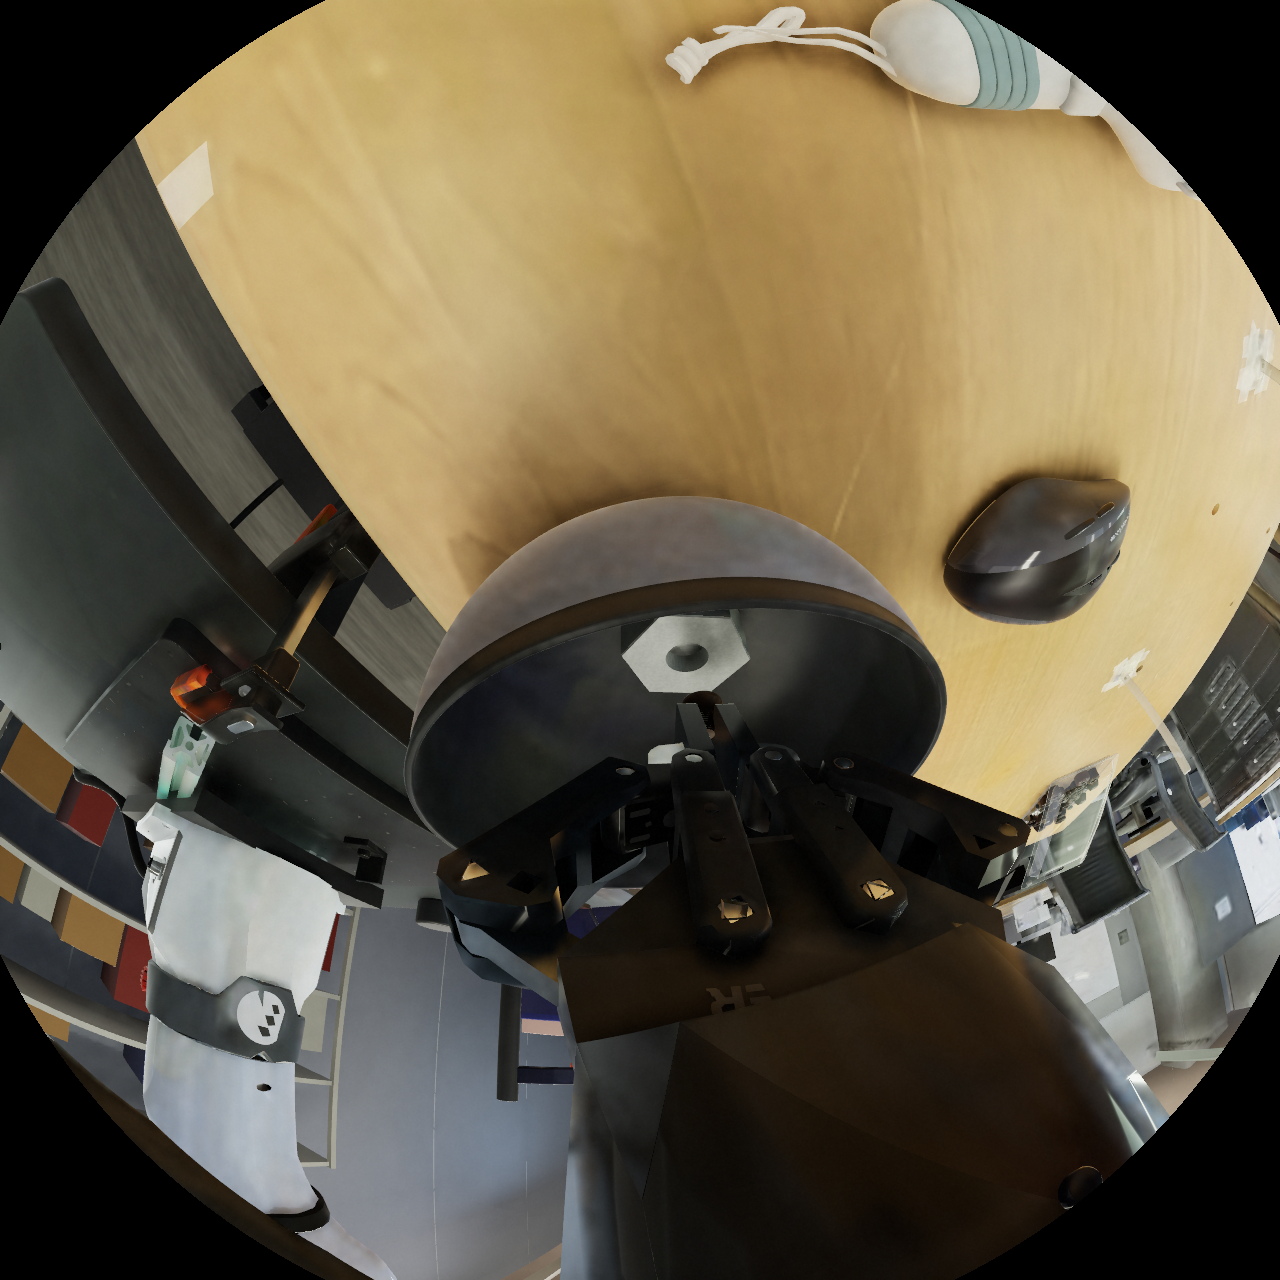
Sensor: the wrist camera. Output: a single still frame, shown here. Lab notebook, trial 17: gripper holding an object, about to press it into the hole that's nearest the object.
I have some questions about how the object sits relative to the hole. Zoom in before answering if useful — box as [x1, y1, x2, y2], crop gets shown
[630, 620, 750, 740]
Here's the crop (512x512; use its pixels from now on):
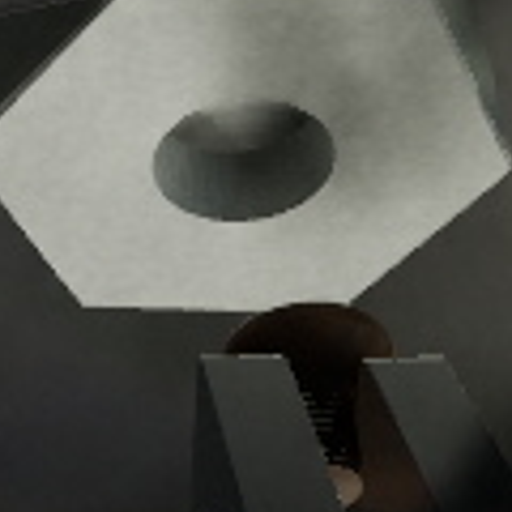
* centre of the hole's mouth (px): [243, 162]
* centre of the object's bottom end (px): [304, 358]
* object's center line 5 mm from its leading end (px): [311, 403]
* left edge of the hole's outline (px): [152, 173]
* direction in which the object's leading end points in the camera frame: [-0.02, -0.67, 0.74]
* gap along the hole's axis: 15 mm
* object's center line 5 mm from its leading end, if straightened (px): [310, 406]
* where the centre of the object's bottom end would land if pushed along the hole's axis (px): [287, 219]
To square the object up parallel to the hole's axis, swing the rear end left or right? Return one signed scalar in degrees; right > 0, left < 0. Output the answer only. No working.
-1
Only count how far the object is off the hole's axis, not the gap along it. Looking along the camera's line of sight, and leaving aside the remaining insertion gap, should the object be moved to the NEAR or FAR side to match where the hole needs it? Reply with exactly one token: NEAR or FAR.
NEAR
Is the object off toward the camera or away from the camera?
away from the camera
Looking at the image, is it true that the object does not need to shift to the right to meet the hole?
Yes
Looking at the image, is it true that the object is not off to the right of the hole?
No
